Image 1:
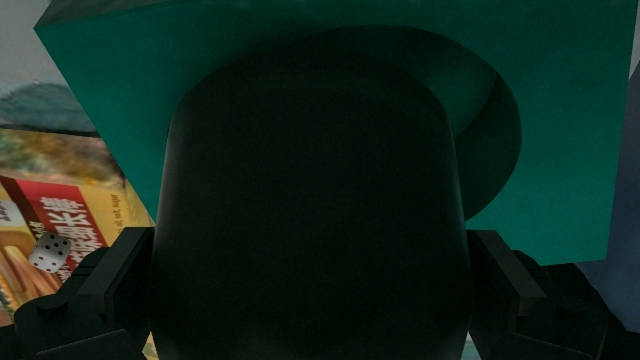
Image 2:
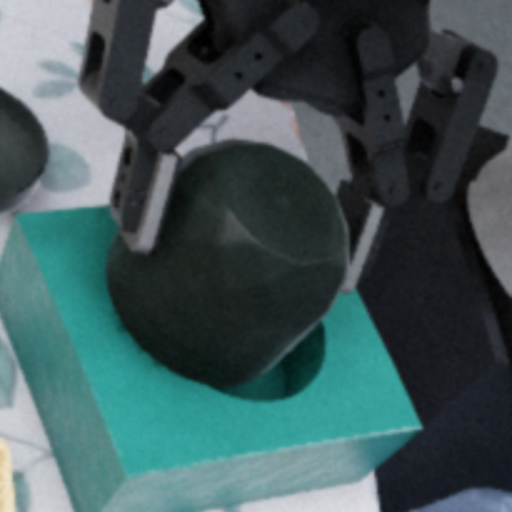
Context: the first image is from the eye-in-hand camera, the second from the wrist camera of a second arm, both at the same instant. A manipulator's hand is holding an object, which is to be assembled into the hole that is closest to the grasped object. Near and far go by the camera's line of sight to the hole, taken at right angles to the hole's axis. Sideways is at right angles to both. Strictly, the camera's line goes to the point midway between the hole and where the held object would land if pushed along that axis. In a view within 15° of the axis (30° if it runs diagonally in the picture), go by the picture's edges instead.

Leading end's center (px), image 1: (310, 160)
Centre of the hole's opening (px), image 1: (370, 154)
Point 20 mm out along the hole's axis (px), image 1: (371, 206)
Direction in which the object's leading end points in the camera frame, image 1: [-0.01, -0.77, 0.64]
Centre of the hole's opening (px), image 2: (233, 309)
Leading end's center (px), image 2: (199, 294)
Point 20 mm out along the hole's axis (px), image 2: (254, 281)
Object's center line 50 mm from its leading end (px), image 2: (260, 228)
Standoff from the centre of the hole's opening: 4.9 mm
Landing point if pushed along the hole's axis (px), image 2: (195, 302)
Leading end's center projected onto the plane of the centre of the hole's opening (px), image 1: (311, 148)
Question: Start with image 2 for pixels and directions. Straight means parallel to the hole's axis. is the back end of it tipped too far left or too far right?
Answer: right
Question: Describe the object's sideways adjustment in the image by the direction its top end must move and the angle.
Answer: Left, 6°
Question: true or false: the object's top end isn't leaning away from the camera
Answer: true
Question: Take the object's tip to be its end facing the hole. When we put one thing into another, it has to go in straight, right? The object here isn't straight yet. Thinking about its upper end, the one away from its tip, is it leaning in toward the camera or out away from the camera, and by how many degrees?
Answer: In toward the camera, 3 degrees.
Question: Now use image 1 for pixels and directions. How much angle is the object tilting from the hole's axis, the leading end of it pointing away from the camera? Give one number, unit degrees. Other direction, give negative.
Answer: -6
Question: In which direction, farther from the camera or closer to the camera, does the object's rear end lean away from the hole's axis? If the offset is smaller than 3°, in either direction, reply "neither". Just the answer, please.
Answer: Farther
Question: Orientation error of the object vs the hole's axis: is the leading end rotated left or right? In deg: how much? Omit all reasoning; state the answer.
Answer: Left, 3°
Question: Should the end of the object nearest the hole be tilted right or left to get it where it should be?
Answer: right
